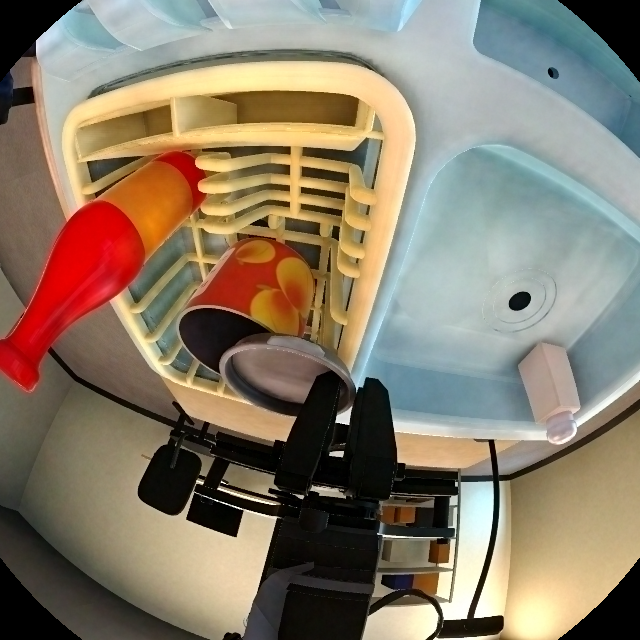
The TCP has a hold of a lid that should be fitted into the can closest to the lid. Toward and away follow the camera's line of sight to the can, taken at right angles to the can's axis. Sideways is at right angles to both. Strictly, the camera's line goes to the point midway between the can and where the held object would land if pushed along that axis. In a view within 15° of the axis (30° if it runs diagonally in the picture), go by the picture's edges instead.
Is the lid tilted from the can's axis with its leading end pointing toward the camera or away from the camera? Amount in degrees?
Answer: Away, 1.5°
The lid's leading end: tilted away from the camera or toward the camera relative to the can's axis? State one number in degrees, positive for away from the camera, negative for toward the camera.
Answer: +1.5
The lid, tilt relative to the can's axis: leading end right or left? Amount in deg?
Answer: Left, 0.4°
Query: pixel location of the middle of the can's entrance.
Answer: [232, 351]
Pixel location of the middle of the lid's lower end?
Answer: [289, 373]
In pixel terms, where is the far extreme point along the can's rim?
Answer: [228, 377]
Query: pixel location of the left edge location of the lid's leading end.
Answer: [231, 352]
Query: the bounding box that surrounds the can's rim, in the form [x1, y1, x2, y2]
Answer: [179, 307, 292, 384]
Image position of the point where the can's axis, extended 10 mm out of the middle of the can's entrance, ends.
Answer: [225, 368]
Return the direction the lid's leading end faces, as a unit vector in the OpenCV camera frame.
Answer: [0.16, -0.71, 0.69]
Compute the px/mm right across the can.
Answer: 2.0
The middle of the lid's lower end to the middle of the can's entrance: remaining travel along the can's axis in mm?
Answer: 2.4 mm
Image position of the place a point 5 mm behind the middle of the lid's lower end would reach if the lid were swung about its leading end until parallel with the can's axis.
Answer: [286, 382]
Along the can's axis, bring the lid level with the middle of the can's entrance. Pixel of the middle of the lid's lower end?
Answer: [290, 369]
